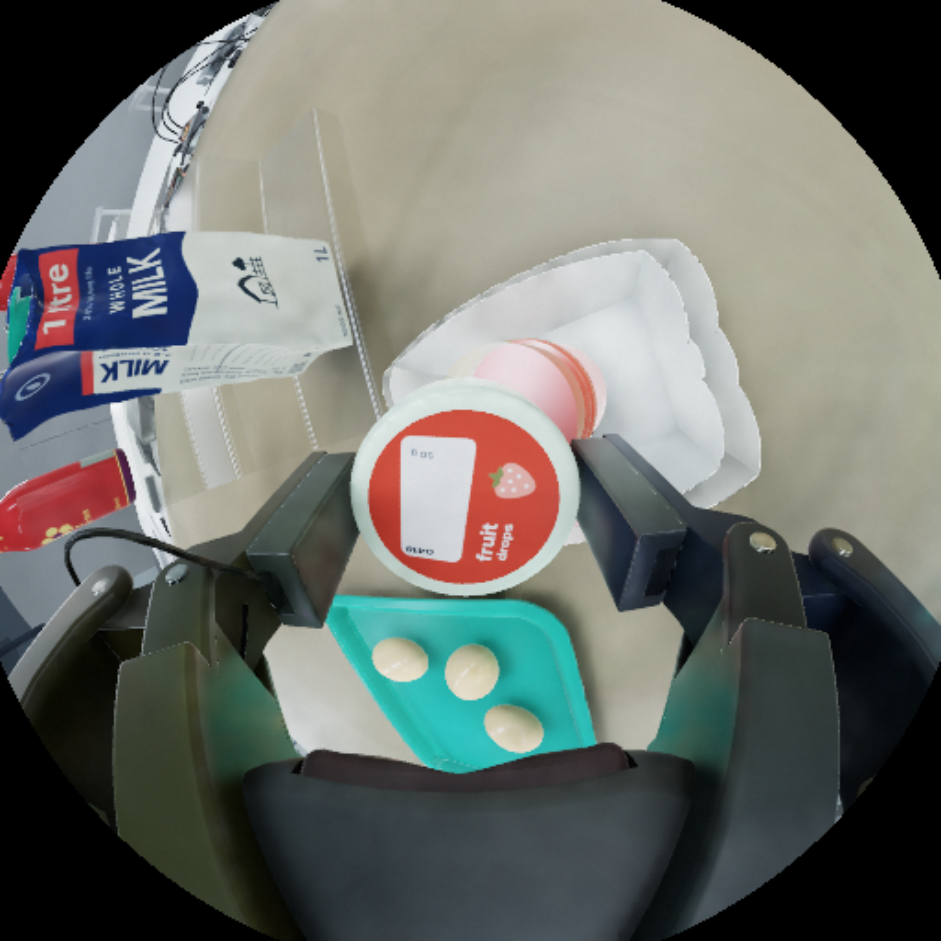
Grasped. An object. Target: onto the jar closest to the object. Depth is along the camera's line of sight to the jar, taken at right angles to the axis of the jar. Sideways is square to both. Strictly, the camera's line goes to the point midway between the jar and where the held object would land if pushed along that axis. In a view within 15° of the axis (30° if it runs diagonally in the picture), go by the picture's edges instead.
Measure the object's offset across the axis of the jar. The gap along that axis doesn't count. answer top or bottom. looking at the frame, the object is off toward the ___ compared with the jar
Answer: bottom

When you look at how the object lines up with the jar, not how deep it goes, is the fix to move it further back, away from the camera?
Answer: No

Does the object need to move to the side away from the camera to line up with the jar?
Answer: No

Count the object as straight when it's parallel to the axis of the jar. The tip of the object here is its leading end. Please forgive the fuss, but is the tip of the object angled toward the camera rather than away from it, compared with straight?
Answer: No

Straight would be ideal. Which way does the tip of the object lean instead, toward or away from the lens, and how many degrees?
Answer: Away from the lens, 22°

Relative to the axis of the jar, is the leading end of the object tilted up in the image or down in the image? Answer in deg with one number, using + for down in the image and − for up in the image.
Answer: -15

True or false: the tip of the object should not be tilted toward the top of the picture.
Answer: True
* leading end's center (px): [465, 479]
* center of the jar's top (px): [501, 419]
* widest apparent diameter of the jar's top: 151 px
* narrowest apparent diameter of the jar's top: 138 px
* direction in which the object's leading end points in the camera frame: [-0.01, -0.34, 0.94]
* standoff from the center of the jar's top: 20.0 mm
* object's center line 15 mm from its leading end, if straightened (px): [437, 499]
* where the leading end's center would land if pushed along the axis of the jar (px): [493, 459]
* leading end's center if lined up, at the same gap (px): [474, 431]
